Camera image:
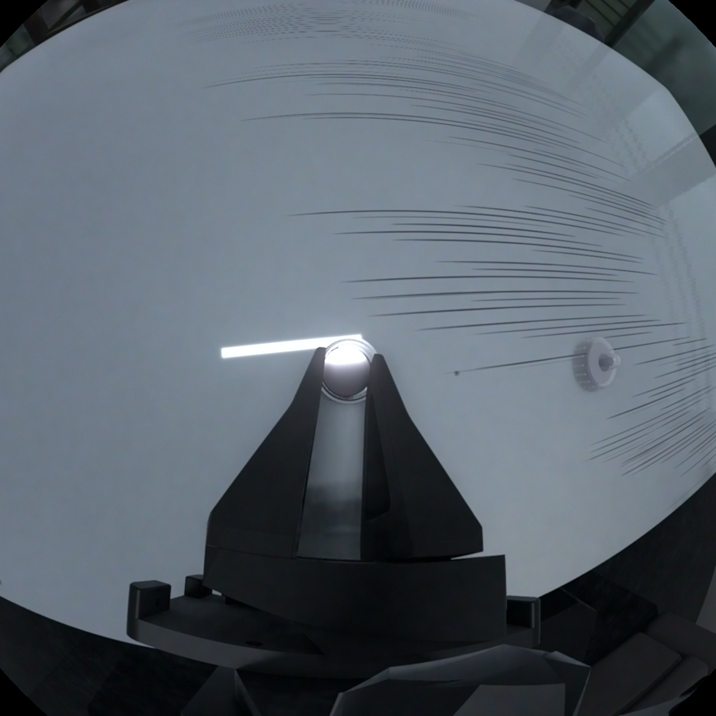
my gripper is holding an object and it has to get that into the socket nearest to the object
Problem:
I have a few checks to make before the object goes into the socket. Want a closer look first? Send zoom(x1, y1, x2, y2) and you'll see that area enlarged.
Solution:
zoom(260, 300, 390, 430)
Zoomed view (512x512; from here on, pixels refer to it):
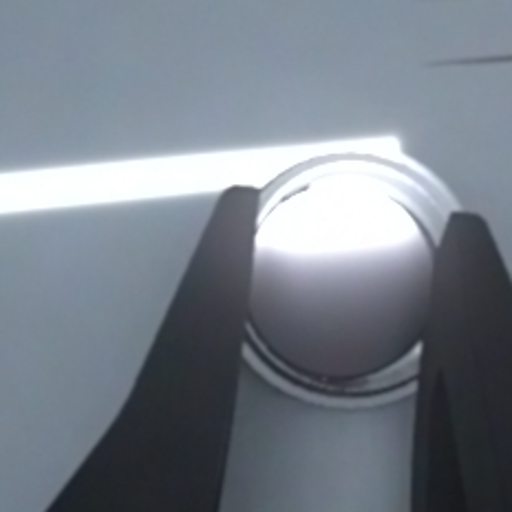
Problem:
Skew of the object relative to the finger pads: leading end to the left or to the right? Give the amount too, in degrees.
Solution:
right, 0.1°
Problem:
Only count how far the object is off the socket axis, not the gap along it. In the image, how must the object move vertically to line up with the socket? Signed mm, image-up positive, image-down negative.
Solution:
+1.7 mm
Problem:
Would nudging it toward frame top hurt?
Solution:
No
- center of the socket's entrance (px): (355, 270)
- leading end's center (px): (338, 284)
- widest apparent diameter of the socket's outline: 211 px
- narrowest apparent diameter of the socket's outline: 206 px
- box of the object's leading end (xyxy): [241, 188, 433, 380]
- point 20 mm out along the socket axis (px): (377, 253)
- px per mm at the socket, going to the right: 9.4
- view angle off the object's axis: 6.9°
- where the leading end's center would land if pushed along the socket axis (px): (335, 285)
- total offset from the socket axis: 2.7 mm
